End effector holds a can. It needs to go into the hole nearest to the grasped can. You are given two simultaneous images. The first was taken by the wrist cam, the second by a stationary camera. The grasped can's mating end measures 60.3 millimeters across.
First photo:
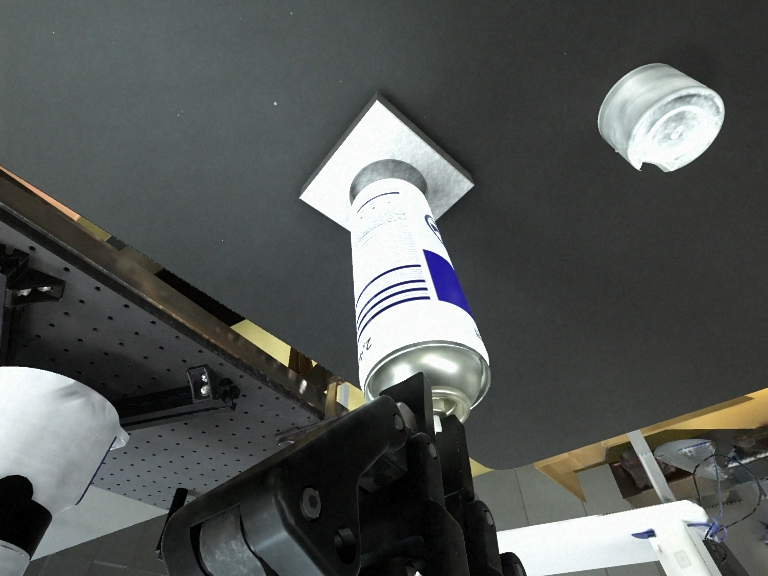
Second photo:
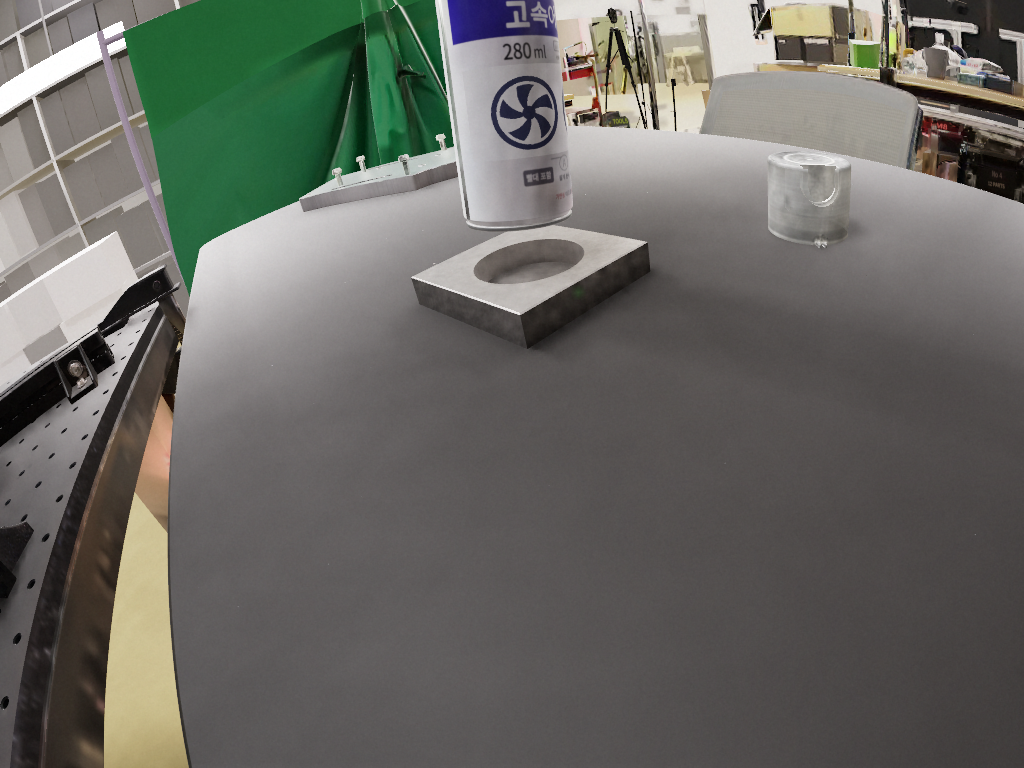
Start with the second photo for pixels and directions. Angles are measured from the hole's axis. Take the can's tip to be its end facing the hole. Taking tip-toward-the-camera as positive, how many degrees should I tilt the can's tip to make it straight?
-4 degrees
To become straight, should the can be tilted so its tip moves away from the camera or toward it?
It should be tilted so its tip moves away from the camera.
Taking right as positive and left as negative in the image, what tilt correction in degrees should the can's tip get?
5°
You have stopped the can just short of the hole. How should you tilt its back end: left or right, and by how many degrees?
Left, 5°
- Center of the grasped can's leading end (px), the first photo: [389, 213]
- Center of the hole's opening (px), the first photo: [388, 196]
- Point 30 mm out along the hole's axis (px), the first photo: [389, 216]
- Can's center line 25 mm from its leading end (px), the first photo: [392, 229]
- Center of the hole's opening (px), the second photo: [528, 259]
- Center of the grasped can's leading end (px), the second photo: [519, 218]
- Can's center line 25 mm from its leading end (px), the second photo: [514, 174]
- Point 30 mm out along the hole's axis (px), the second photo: [518, 210]
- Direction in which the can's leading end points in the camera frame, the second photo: [0.11, 0.85, 0.51]
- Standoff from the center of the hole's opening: 25.1 mm
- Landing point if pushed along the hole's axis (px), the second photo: [527, 259]
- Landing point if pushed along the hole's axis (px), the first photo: [388, 196]
